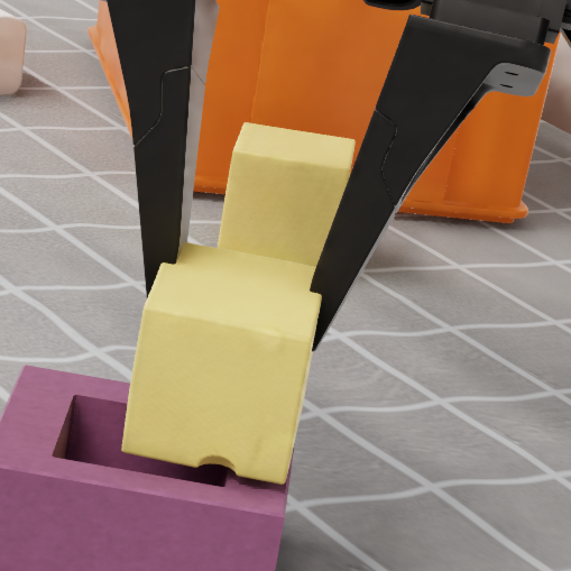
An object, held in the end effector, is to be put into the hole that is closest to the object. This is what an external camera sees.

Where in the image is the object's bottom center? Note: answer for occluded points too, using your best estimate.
[214, 432]
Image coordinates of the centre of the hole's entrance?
[147, 439]
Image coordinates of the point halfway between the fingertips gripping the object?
[222, 330]
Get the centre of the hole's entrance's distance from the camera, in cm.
54.3 cm
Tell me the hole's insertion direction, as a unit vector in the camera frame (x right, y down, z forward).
[-0.15, 0.92, 0.35]
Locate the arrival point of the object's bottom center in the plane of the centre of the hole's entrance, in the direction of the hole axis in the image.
[211, 449]
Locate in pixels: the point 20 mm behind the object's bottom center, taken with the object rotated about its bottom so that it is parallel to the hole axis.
[229, 344]
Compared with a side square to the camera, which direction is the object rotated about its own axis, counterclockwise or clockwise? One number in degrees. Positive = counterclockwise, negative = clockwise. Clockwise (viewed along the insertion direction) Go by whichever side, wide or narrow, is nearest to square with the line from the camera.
-4.4
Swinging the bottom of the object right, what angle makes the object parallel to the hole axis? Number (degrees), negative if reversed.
-0.4
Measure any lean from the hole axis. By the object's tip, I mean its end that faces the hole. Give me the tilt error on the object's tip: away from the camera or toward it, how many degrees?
Away from the camera, 5.7°
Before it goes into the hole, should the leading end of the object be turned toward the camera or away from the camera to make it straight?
toward
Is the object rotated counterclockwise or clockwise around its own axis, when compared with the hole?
clockwise
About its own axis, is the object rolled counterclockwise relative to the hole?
no
